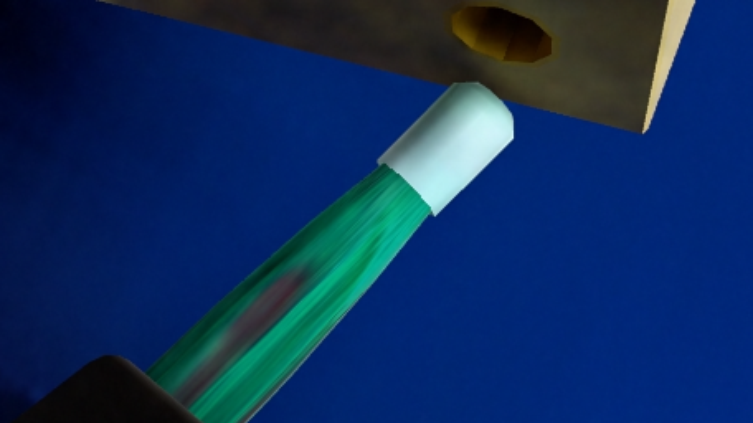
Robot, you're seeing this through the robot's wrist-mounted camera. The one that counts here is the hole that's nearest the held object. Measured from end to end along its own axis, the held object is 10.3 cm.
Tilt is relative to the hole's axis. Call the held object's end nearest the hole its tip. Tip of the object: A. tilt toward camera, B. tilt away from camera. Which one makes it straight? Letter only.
B
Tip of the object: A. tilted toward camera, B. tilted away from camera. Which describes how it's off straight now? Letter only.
A
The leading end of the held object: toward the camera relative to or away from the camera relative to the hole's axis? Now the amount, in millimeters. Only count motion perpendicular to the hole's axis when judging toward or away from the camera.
Away, 5 mm
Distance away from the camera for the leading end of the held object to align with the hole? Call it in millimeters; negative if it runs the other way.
-5
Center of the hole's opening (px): [501, 35]
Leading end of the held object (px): [494, 99]
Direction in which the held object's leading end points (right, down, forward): [0.70, -0.70, -0.10]
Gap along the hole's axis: 2 mm
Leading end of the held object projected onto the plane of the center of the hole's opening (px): [504, 74]
